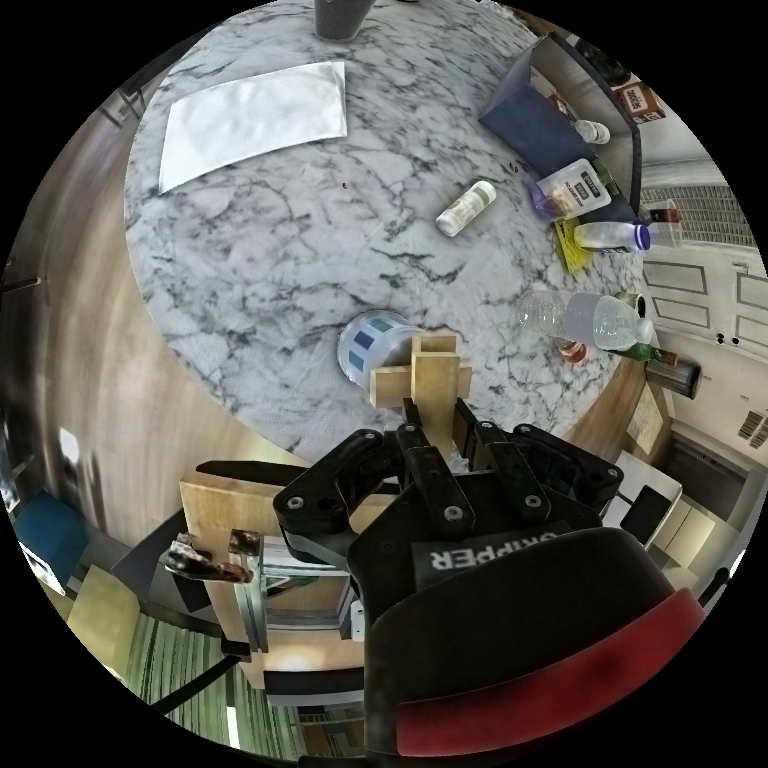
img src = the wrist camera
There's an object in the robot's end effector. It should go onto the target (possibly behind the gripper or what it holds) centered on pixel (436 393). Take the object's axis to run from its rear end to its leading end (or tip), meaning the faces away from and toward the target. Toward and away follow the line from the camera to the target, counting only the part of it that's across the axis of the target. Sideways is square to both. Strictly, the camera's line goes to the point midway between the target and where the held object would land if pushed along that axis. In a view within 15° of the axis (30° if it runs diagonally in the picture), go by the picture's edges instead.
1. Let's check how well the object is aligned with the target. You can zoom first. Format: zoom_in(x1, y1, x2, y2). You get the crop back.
zoom_in(290, 220, 560, 490)
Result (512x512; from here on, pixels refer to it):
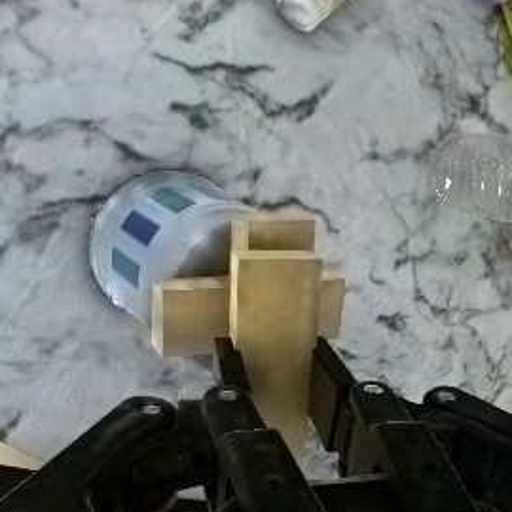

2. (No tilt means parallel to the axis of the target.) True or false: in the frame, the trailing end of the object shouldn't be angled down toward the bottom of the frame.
True

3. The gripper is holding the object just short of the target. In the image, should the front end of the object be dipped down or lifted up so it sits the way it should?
down

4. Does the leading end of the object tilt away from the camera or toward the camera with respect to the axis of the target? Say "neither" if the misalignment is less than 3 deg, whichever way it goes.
Away

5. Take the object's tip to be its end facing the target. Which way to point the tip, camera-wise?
Toward the camera.

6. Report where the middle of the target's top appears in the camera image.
[277, 328]

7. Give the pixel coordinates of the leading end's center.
[265, 360]

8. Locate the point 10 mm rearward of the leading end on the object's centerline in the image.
[271, 372]

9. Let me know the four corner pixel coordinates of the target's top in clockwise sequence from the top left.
[247, 220], [317, 219], [299, 418], [236, 429]

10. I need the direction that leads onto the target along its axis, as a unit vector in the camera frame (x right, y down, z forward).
[-0.28, -0.29, 0.91]

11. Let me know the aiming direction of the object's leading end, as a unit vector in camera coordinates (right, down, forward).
[-0.03, -0.29, 0.96]

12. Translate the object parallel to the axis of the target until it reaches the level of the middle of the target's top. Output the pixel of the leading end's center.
[257, 353]

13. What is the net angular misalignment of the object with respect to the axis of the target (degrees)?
15.0 deg
